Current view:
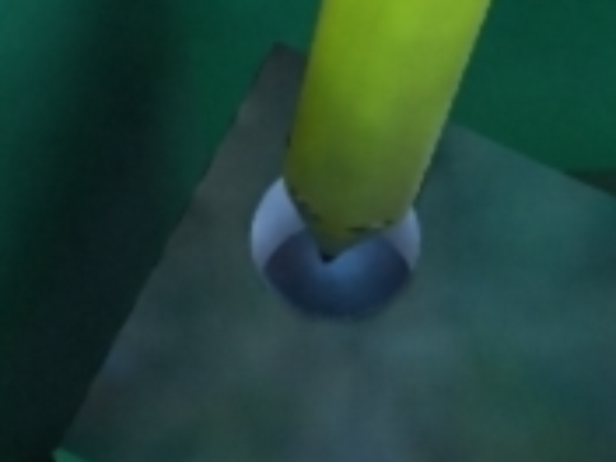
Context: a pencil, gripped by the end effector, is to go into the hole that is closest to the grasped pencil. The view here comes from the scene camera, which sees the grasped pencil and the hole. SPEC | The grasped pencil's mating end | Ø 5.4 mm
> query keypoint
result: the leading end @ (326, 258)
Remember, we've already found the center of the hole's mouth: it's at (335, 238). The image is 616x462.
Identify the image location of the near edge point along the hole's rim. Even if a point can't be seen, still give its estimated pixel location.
(337, 319)
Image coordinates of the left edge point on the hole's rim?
(250, 240)
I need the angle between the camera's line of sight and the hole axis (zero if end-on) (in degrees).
18 deg
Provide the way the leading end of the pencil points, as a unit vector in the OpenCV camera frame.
[-0.10, 0.27, 0.96]
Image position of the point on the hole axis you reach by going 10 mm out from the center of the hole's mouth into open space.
(334, 181)
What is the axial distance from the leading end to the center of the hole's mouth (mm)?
1 mm
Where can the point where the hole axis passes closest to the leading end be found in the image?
(335, 232)
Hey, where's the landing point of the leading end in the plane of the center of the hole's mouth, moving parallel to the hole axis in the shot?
(326, 264)
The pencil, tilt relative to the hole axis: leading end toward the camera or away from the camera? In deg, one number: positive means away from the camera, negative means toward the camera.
1
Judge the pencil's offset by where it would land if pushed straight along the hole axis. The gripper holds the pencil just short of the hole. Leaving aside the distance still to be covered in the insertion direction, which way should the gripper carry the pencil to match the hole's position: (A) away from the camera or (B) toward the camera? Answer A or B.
A
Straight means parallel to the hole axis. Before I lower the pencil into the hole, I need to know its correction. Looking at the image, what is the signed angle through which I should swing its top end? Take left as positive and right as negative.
5°
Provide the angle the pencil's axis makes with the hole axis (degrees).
6 deg
